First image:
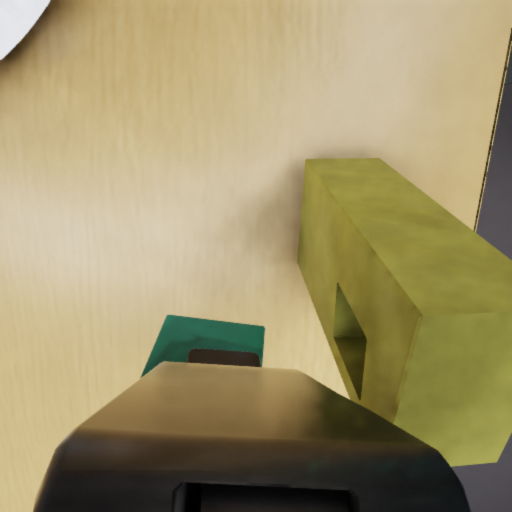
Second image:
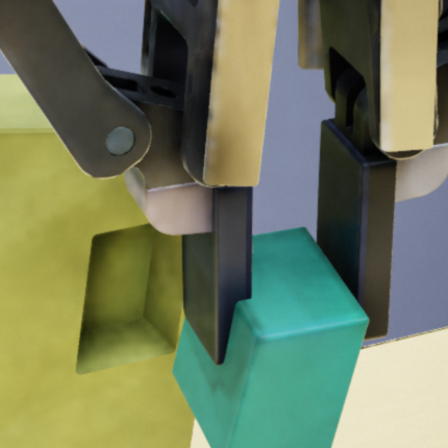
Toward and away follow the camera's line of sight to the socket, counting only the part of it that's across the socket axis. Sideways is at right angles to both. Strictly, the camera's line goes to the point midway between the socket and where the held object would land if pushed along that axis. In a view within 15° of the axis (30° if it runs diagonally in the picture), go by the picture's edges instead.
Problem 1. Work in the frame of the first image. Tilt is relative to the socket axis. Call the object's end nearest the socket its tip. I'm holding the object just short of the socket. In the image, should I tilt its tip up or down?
Up

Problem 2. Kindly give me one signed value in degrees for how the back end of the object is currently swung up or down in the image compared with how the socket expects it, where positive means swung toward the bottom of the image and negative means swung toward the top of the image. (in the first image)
-10°

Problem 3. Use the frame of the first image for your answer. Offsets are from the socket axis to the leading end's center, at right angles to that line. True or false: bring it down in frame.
False

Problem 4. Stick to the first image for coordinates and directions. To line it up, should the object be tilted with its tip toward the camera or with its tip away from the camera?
Tilt it 5° with its tip away from the camera.

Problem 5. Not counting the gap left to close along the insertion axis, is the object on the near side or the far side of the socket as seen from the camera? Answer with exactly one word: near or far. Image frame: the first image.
near
